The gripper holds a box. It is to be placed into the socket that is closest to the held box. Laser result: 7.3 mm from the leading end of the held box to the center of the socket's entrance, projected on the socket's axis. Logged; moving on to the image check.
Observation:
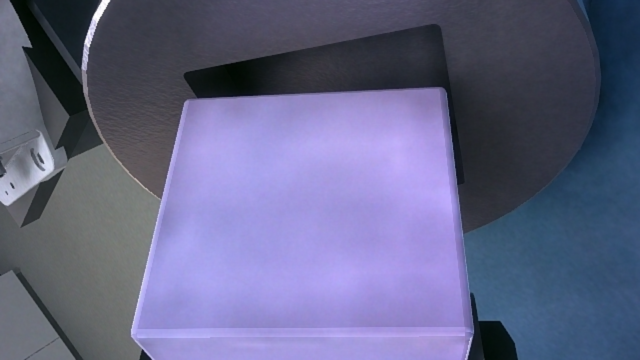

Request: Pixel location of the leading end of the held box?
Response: (324, 168)
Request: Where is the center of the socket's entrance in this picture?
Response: (336, 133)
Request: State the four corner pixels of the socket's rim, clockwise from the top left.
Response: (181, 71), (440, 22), (465, 183), (266, 208)
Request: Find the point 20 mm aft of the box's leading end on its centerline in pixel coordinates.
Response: (320, 244)
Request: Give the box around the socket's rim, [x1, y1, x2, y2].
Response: [181, 22, 465, 208]
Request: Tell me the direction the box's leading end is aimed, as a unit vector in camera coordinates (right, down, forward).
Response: [0.04, -0.80, 0.60]
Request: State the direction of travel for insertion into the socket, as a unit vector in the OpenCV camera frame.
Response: [0.04, -0.80, 0.59]
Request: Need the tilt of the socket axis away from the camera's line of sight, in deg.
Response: 49
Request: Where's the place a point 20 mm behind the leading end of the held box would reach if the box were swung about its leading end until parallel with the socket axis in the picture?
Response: (320, 244)
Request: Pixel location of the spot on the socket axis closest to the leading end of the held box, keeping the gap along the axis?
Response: (335, 158)
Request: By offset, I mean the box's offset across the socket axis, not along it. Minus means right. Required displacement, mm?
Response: -3 mm
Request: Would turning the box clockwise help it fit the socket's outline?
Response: No.
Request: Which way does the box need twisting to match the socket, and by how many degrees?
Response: Counterclockwise, 10°
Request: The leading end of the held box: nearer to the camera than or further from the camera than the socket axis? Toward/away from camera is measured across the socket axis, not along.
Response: Further
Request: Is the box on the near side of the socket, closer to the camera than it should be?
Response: No
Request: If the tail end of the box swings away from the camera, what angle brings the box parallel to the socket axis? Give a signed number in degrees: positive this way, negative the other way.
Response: 0
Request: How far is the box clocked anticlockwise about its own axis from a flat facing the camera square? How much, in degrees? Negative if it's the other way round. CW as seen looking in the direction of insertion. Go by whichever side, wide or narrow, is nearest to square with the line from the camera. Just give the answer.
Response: 7
